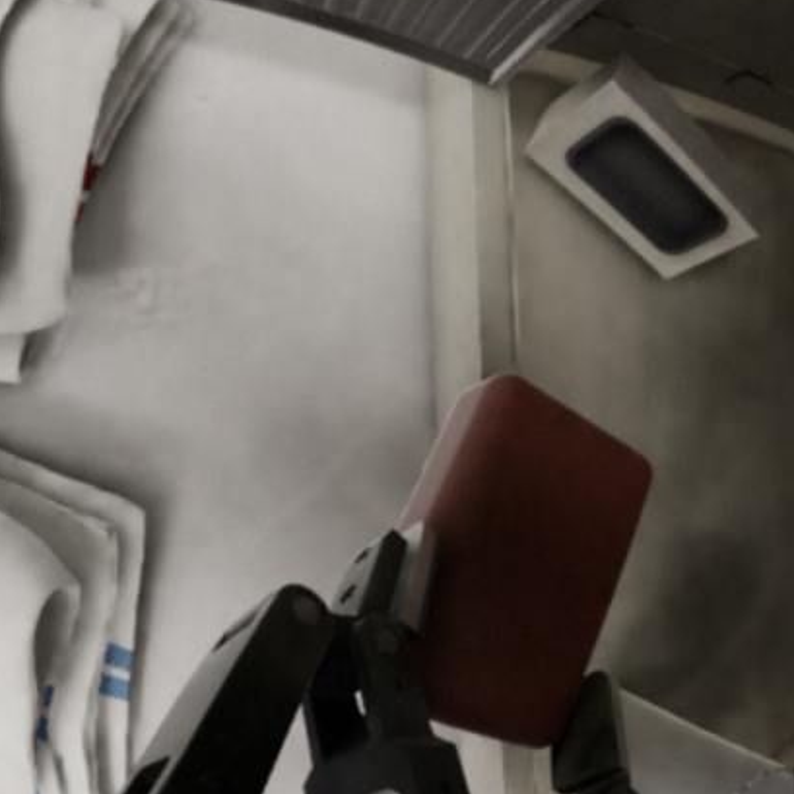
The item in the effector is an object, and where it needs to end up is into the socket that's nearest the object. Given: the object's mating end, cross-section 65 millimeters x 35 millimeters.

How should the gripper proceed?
Swing the object's rear end 2.4° right and 5.0° to the near side, pivoting on its leading end. Turn it 4.4° clockwise, as seen from its rear end. Move the object 4.6 mm right and 5.9 mm to the near side. Then guide it straight in.
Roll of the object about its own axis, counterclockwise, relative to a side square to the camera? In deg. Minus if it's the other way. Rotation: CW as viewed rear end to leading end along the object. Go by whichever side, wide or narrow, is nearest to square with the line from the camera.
-27.7
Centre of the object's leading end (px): (563, 421)
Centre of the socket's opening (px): (648, 191)
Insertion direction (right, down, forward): [0.32, -0.81, 0.49]
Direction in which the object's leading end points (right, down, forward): [0.36, -0.84, 0.41]
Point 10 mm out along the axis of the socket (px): (644, 205)
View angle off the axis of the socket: 39.5°
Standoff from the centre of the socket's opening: 114.2 mm
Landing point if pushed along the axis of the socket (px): (635, 197)
